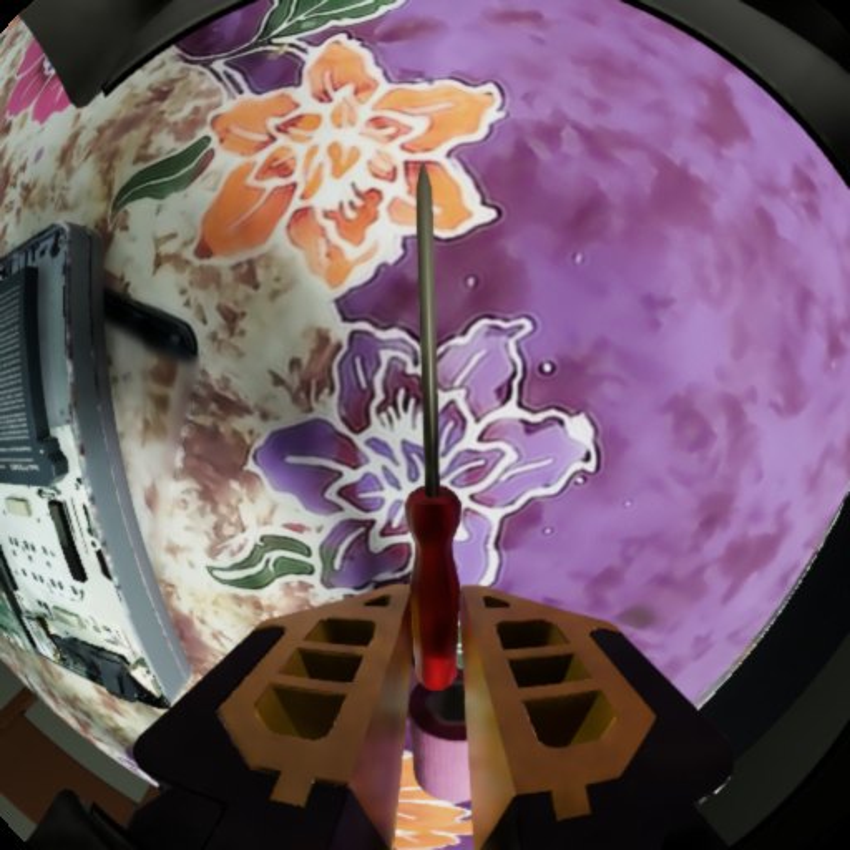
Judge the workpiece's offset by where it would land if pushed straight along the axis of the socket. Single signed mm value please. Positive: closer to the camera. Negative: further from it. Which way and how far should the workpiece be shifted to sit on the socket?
3
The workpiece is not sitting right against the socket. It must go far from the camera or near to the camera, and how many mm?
Near to the camera, by 3 mm.
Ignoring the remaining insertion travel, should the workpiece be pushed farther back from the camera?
No.
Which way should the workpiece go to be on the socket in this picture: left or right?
right
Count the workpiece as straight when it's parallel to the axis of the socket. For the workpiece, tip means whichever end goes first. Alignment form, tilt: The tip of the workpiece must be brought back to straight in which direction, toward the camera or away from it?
The tip must be brought back 4.9° toward the camera.
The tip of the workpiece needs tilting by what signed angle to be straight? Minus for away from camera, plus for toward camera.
+4.9°
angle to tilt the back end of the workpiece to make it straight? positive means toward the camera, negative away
-4.9°
